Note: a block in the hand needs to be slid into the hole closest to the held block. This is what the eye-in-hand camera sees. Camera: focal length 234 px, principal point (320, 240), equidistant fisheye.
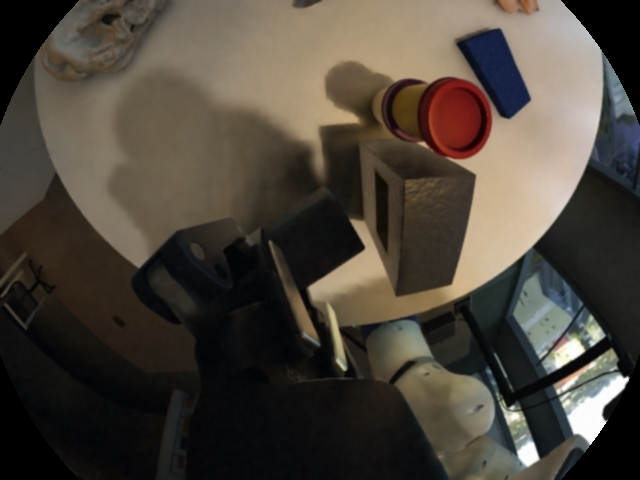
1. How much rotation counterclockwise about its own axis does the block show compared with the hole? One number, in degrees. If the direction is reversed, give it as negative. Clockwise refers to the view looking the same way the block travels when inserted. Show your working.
Across its leading end, its midline runs from (328, 188) to (360, 241)
Matched to the hole, that would run from (329, 189) to (359, 239)
So it's rolled about 6° counterclockwise
So: 6

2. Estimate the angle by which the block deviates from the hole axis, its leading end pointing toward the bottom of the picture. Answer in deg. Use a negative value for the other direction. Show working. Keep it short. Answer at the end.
Leading end at (345, 216)
50 mm back along its center line: (288, 254)
If it were straight, that would be at (277, 226)
The difference has a component of 29.0 px toward the bottom of the picture
At about 1.36 px/mm, that's 29.0 / 1.36 = 21.3 mm
Its tail end leans asin(21.3 / 50) = 25° that way, so its leading end points toward the top of the picture
So: -25

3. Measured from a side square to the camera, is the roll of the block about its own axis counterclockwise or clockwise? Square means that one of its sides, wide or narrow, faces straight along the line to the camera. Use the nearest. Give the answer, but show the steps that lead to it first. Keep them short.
Across its leading end, its midline runs from (328, 188) to (360, 241)
Square to the camera, that would run from (326, 188) to (364, 244)
So it's rolled about 25° clockwise
So: clockwise

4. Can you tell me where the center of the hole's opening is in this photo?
(381, 211)

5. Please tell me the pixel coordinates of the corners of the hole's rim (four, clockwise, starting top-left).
(374, 169), (388, 184), (387, 253), (376, 231)

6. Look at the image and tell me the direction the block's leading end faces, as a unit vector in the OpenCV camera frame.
[0.83, -0.55, -0.05]

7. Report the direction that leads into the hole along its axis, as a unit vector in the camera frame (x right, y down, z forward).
[0.99, -0.15, -0.03]

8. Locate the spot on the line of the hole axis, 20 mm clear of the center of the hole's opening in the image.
(355, 215)

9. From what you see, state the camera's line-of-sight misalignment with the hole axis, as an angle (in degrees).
76

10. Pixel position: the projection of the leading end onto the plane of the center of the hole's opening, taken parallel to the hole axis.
(381, 211)

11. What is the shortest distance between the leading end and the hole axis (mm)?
0.1
